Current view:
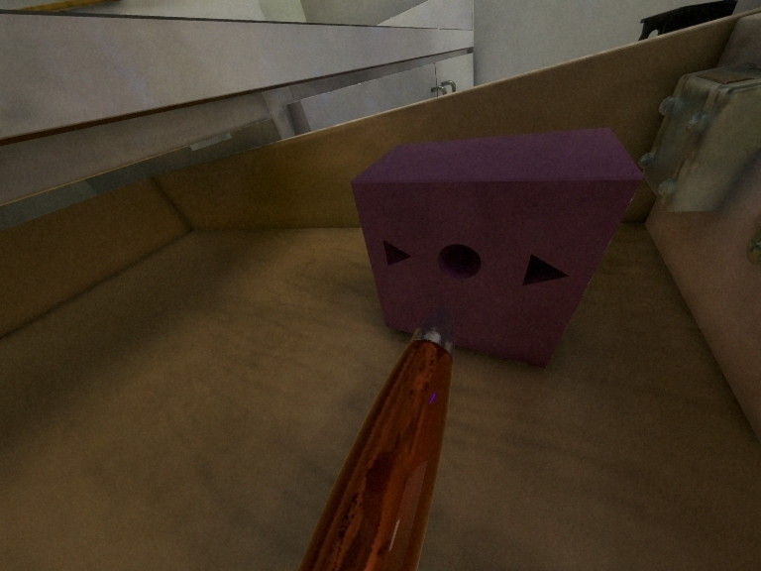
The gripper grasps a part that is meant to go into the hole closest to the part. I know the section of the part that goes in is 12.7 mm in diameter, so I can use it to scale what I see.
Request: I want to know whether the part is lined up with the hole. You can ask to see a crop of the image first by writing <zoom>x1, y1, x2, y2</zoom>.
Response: <zoom>270, 140, 670, 540</zoom>
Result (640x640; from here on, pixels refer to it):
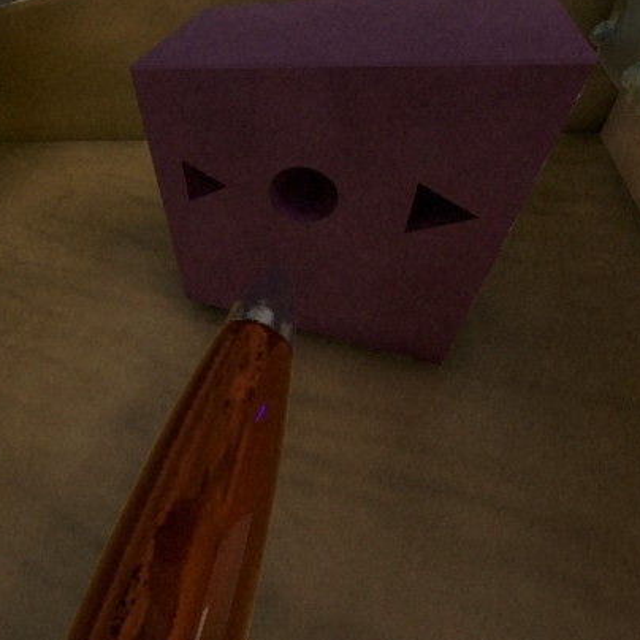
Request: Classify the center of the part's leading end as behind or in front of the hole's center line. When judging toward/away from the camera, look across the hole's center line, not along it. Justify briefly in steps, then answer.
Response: Leading end at (279, 271), hole at (301, 195)
Gap along the axis ≈ 22.4 mm
Pushed straight in, it lands at (308, 190)
Its miss has a component of 7.3 px toward the viewer
Scale that way ≈ 4.07 px/mm
Offset = 7.3 / 4.07 = 1.8 mm
So: In front
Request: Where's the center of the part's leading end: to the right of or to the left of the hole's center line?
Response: Right
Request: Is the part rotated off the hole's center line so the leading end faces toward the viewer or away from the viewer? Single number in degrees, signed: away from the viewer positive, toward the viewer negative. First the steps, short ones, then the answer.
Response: If it were straight, the part would be seen about 49° from end-on
It's seen about 43° from end-on
Its tail end leans 49 - 43 = 6° toward the viewer, so its leading end points away from the viewer
So: 6
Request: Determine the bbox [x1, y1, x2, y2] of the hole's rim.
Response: [268, 167, 338, 222]
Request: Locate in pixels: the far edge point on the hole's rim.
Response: (293, 220)
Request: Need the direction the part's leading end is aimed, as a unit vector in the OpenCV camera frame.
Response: [0.41, -0.58, 0.71]
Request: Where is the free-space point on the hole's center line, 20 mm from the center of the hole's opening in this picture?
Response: (275, 266)
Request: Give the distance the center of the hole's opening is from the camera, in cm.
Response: 8.3 cm
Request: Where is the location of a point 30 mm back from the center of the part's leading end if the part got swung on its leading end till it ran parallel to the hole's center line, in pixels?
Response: (211, 463)
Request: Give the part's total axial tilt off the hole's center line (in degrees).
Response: 6°
